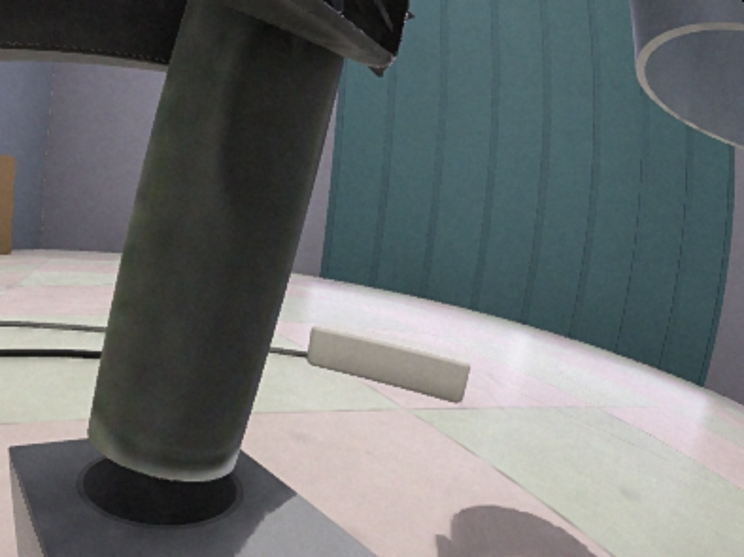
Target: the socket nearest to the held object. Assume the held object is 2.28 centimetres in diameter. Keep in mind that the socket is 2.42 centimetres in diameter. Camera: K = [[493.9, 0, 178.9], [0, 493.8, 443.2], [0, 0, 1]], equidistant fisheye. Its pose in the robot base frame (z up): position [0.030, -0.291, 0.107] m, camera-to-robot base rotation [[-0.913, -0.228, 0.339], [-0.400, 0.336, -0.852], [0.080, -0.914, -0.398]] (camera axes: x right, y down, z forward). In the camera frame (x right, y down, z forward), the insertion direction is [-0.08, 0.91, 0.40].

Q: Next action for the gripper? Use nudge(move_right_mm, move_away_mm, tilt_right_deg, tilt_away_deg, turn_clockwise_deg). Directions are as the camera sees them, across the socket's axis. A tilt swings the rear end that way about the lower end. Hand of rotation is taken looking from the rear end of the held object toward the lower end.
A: nudge(0.1, 0.0, -9, -1, 0)
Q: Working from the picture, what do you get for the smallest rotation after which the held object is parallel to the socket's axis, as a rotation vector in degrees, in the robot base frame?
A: [-4, 8, 0]
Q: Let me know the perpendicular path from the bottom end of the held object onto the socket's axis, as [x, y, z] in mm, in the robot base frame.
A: [-0.2, 0.0, 0.0]
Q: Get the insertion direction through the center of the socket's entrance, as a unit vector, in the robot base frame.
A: [0.00, 0.00, -1.00]
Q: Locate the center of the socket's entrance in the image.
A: (160, 483)
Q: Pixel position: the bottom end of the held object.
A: (161, 444)
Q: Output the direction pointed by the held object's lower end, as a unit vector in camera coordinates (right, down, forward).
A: [-0.23, 0.90, 0.38]
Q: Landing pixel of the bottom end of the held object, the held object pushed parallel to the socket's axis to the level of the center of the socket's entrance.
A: (159, 482)
